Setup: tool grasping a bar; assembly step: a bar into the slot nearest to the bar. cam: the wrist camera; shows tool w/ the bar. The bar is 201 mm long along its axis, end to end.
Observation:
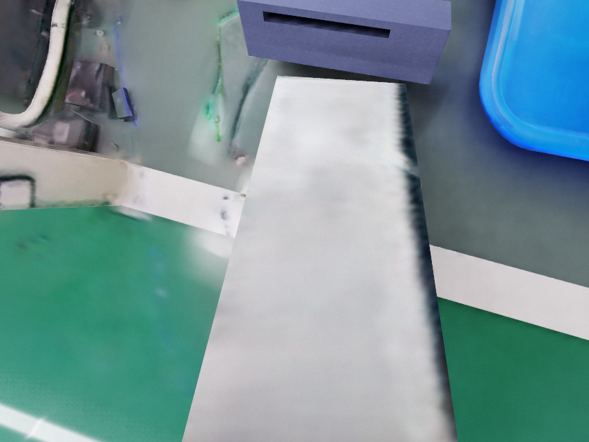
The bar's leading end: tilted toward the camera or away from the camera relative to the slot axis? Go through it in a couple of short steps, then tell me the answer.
Leading end at [341, 83]
50 mm back along its center line: [337, 142]
If it were straight, that would be at [323, 142]
The difference has a component of 4.3 px toward the camera
At about 1.32 px/mm, that's 4.3 / 1.32 = 3.3 mm
Its back end leans asin(3.3 / 50) = 4° that way, so its leading end points away from the camera
Answer: Away
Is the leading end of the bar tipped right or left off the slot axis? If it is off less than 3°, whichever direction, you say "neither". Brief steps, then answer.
Leading end at [341, 83]
50 mm back along its center line: [337, 142]
If it were straight, that would be at [323, 142]
The difference has a component of 13.3 px right
At about 1.91 px/mm, that's 13.3 / 1.91 = 7.0 mm
Its back end leans asin(7.0 / 50) = 8° that way, so its leading end points left
Answer: Left
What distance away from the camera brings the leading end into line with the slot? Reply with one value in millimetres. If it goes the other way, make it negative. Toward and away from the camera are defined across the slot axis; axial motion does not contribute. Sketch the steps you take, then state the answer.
Leading end at [341, 83], slot at [325, 25]
Gap along the axis ≈ 26.4 mm
Pushed straight in, it lands at [348, 58]
Its miss has a component of 20.9 px away from the camera
Scale that way ≈ 1.53 px/mm
Offset = 20.9 / 1.53 = 13.7 mm
Answer: -13.7
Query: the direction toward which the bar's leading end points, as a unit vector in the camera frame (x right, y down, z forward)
[0.07, -0.84, 0.54]
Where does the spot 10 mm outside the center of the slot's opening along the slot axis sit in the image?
[321, 34]
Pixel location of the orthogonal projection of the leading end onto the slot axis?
[314, 49]
